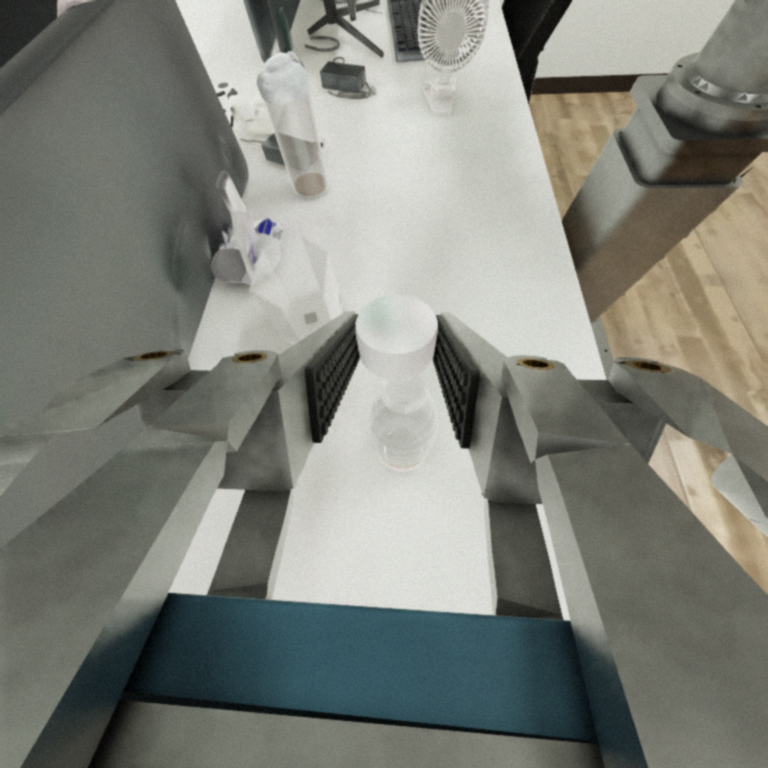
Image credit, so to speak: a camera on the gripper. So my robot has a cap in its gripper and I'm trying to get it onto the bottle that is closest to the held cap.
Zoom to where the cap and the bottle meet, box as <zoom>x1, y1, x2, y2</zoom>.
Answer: <zoom>300, 260, 450, 410</zoom>
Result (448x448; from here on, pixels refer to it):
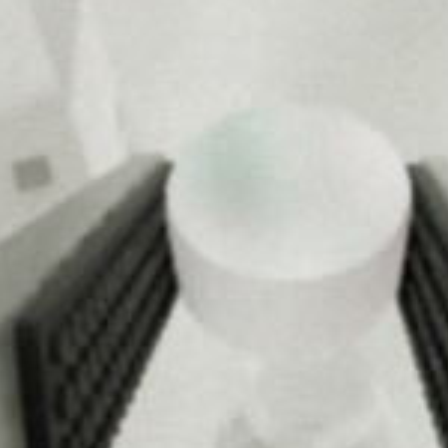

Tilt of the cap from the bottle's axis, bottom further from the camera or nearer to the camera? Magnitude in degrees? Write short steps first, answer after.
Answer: If it were straight, the cap would be seen about 29° from end-on
It's seen about 39° from end-on
Its top leans 39 - 29 = 10° further from the camera, so its bottom points nearer to the camera
Final answer: Nearer, 10°

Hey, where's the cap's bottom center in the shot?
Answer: (287, 273)

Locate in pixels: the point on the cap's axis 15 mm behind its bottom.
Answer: (287, 203)

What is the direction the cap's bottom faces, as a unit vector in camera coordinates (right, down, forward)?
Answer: [0.03, 0.54, 0.84]

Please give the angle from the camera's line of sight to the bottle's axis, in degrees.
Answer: 23°

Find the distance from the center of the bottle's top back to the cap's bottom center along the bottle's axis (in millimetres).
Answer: 36.6 mm

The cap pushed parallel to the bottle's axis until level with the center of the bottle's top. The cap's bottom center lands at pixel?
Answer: (287, 367)

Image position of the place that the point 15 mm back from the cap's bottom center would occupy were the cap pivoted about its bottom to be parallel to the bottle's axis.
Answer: (287, 218)
